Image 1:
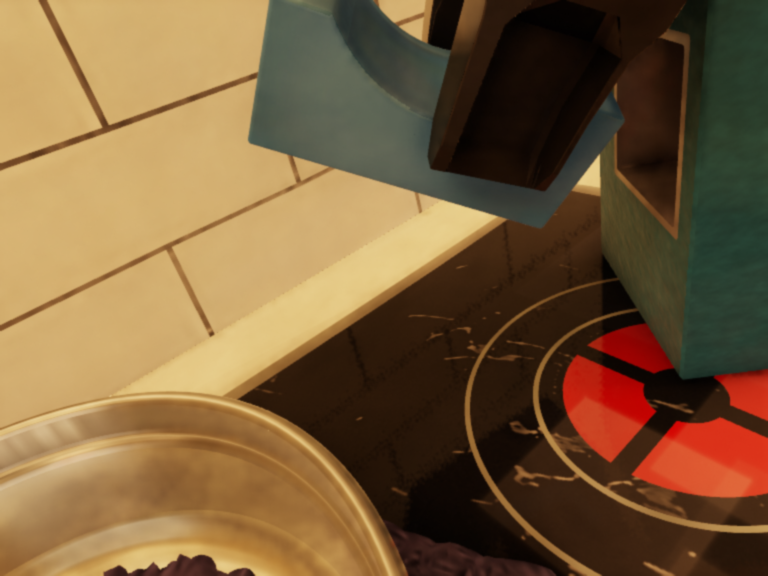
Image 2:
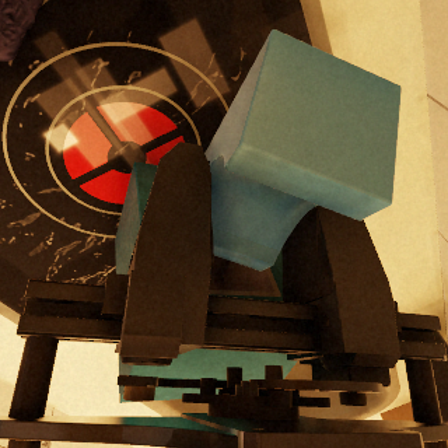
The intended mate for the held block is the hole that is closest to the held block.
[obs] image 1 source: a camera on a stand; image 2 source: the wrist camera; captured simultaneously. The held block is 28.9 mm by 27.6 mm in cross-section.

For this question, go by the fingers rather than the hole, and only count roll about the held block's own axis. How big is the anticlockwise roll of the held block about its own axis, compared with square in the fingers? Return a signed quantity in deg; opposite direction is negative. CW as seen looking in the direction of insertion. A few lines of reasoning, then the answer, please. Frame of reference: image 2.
Across its leading end, its midline runs from (186, 201) to (270, 231)
Square in the fingers, that would run from (184, 210) to (271, 222)
So it's rolled about 12° clockwise
Answer: -12
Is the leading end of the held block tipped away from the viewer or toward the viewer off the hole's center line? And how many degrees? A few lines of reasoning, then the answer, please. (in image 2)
If it were straight, the held block would be seen about 55° from end-on
It's seen about 25° from end-on
Its back end leans 55 - 25 = 30° toward the viewer, so its leading end points away from the viewer
Answer: Away, 30 degrees
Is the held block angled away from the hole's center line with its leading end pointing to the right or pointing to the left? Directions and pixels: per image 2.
Left
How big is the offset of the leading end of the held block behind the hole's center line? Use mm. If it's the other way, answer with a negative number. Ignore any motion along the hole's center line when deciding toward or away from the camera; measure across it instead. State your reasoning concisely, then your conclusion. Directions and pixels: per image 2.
Image 2: leading end at (229, 216), hole at (215, 251)
Image 1: leading end at (566, 137), hole at (643, 120)
Let g be the gap along the axis, d the offset away from image 2's camera, and s the offset to the right in image 2
s ≈ -0.3 mm
In image 2 it looks 11.8 mm out along the axis: 0.76 g + 0.65 d = 11.8
In image 1 it looks 0.4 mm across the axis (down is positive): 0.68 d - 0.73 s = 0.4
Solving: g = 15.3 mm, d = 0.3 mm
Answer: 0.3
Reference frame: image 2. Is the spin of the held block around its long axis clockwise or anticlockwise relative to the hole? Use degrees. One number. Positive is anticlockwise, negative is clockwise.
-18
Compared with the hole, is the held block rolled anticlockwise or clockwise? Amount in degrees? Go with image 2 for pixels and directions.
Clockwise, 18 degrees
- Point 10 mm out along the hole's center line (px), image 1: (592, 130)
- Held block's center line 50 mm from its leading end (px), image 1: (335, 59)
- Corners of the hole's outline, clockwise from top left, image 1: (616, 23), (684, 45), (673, 228), (616, 168)
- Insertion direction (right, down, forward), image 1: [0.97, -0.16, -0.17]
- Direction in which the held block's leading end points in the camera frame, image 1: [0.95, 0.24, 0.21]
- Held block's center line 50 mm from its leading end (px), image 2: (300, 142)
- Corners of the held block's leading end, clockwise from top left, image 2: (198, 164), (278, 194), (261, 272), (173, 242)
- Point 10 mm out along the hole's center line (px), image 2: (224, 229)
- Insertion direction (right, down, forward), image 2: [-0.32, 0.78, 0.54]
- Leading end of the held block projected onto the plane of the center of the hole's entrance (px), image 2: (214, 250)
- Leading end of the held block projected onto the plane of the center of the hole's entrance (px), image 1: (643, 122)
